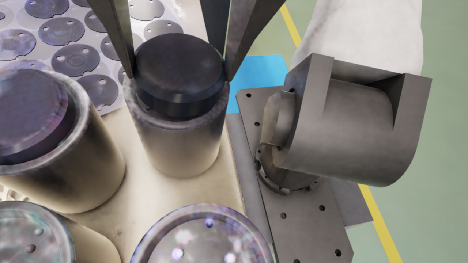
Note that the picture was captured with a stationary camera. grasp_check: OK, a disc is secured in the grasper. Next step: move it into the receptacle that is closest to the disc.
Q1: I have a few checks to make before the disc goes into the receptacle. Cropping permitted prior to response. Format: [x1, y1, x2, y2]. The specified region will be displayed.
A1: [100, 0, 270, 170]
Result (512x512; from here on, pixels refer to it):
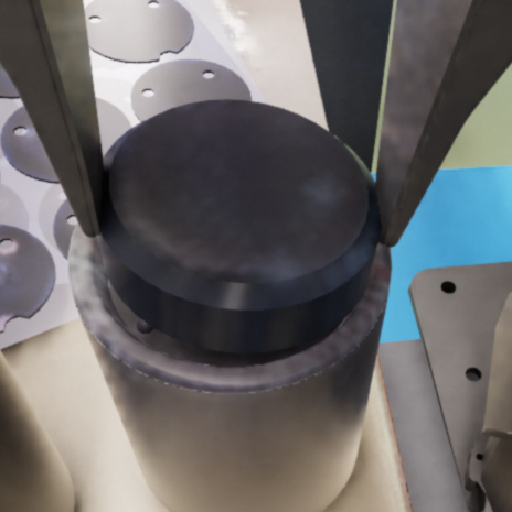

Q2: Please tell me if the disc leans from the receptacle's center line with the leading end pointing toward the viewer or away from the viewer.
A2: Toward

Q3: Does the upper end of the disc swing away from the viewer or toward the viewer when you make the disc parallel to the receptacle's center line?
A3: Toward

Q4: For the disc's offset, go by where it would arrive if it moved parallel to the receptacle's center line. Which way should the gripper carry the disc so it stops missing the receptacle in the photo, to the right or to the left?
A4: It should carry it to the left.

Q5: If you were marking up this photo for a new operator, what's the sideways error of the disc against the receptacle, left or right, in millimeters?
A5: Right, 1.5 mm

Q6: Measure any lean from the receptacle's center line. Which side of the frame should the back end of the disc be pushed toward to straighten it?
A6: Left

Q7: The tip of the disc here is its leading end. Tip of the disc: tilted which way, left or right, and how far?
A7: 4.1° to the left

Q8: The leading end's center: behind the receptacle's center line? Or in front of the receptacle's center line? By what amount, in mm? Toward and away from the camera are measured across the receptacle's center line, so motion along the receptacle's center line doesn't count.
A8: In front, 2.5 mm

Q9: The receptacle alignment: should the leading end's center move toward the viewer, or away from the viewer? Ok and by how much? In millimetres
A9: Away, 2.5 mm
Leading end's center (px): [241, 244]
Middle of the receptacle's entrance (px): [235, 249]
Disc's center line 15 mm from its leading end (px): [243, 194]
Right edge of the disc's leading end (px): [370, 245]
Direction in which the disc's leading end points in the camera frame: [-0.20, 0.52, 0.83]
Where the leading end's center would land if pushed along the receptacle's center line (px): [242, 257]
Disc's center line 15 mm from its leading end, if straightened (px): [238, 196]
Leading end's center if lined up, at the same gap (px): [233, 235]
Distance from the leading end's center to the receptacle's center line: 2.9 mm
